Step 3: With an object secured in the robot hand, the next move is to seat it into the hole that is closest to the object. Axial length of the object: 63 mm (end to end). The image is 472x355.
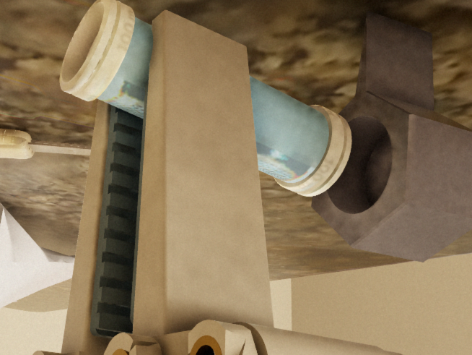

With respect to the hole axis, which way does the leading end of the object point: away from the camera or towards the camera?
Away

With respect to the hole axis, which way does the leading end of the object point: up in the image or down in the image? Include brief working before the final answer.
Leading end at (318, 155)
50 mm back along its center line: (130, 65)
If it were straight, that would be at (112, 101)
The difference has a component of 39.4 px up in the image
At about 5.01 px/mm, that's 39.4 / 5.01 = 7.9 mm
Its tail end leans asin(7.9 / 50) = 9° that way, so its leading end points down in the image
=> Down

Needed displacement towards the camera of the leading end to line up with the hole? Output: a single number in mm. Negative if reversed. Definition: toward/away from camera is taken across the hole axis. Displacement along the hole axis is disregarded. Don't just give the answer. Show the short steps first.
Leading end at (318, 155), hole at (355, 164)
Gap along the axis ≈ 4.9 mm
Pushed straight in, it lands at (336, 159)
Its miss has a component of 19.9 px away from the camera
Scale that way ≈ 2.79 px/mm
Offset = 19.9 / 2.79 = 7.1 mm
=> 7.1
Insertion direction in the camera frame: [0.92, 0.25, 0.31]
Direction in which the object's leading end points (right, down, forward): [0.84, 0.39, 0.37]
